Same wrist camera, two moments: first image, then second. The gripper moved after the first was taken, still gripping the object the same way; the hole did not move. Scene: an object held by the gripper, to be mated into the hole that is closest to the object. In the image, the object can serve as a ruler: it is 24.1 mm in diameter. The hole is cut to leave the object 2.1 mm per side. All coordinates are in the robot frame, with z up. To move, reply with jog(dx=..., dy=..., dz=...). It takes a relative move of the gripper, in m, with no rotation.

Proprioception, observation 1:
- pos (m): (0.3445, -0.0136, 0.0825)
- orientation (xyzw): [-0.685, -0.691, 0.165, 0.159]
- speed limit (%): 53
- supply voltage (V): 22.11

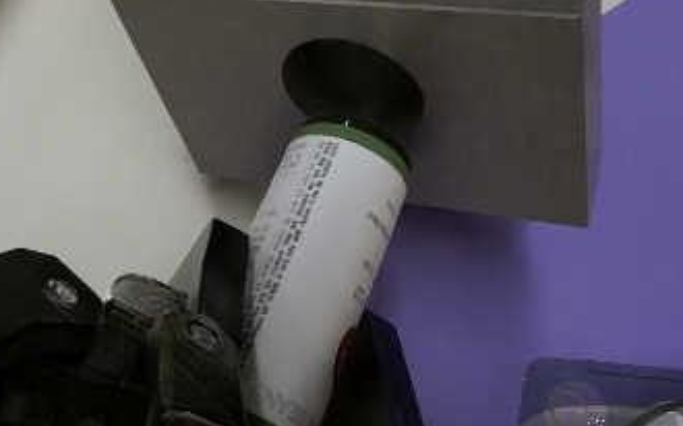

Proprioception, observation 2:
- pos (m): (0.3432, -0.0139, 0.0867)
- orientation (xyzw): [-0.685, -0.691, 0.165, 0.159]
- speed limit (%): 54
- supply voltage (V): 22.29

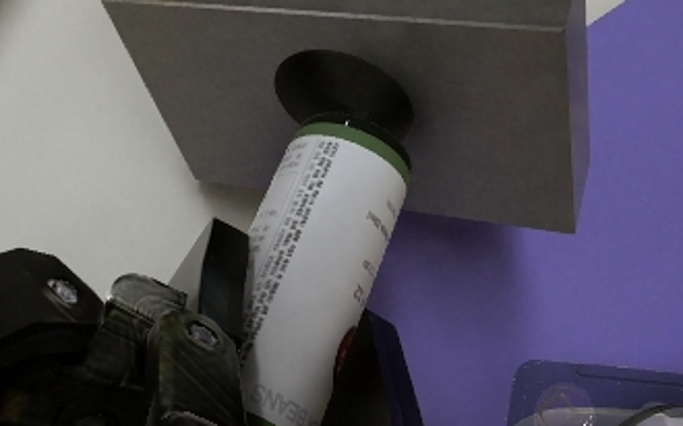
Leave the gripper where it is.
jog(dx=0.0000, dy=0.0000, dz=0.0000)
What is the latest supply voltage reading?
22.29 V
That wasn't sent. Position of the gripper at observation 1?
(0.3445, -0.0136, 0.0825)
